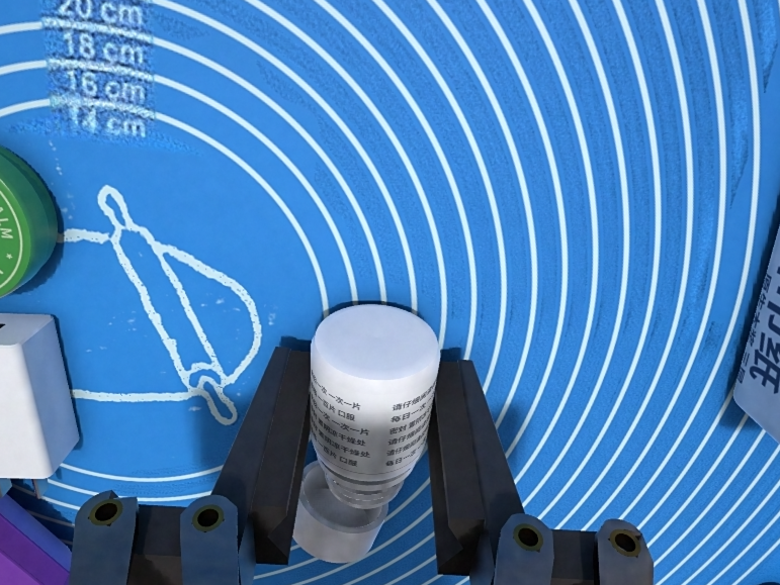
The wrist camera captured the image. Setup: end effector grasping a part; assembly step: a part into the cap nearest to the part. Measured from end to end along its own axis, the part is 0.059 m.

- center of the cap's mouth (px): (343, 492)
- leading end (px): (364, 476)
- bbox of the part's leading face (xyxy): [326, 447, 401, 509]
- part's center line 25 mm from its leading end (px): (369, 423)
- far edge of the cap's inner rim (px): (355, 466)
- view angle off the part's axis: 38.7°
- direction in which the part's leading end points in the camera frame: [-0.08, 0.85, 0.52]
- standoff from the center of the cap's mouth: 6.7 mm
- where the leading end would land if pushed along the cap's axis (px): (358, 491)

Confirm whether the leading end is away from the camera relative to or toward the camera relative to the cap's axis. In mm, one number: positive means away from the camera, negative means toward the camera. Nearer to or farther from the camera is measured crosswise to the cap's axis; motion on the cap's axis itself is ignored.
3.2

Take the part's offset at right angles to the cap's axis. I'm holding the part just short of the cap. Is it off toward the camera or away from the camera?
It's off away from the camera.

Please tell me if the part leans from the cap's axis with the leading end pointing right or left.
right

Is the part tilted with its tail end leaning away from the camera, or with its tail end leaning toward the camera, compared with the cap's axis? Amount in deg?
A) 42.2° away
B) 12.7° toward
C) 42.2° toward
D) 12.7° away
B
